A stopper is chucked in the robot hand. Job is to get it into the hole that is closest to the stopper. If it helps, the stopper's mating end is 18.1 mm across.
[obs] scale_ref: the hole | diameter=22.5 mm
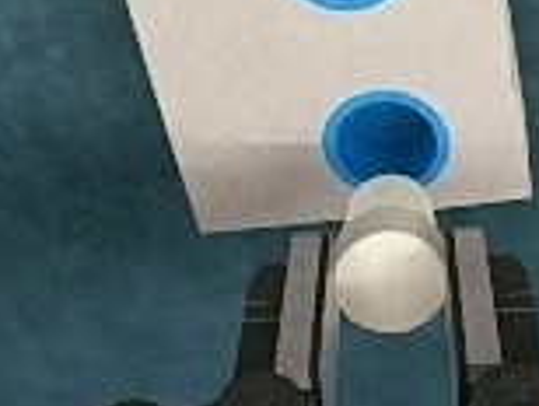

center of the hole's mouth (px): (385, 145)
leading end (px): (390, 210)
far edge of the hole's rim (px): (381, 186)
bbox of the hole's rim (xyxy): [334, 101, 437, 186]
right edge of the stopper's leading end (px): (431, 214)
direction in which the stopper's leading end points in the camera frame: [-0.01, -0.25, 0.97]
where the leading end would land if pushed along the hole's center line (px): (397, 138)
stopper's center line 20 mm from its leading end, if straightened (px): (384, 274)
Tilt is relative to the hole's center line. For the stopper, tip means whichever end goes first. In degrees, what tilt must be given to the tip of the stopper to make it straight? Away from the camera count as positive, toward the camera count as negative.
-11.1°
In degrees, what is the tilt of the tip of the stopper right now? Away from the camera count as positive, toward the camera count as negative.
+11.1°
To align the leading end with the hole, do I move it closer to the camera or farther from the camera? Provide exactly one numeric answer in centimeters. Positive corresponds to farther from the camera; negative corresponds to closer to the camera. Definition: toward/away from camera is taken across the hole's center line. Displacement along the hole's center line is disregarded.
0.19
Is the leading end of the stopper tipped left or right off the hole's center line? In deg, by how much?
2.2 deg left
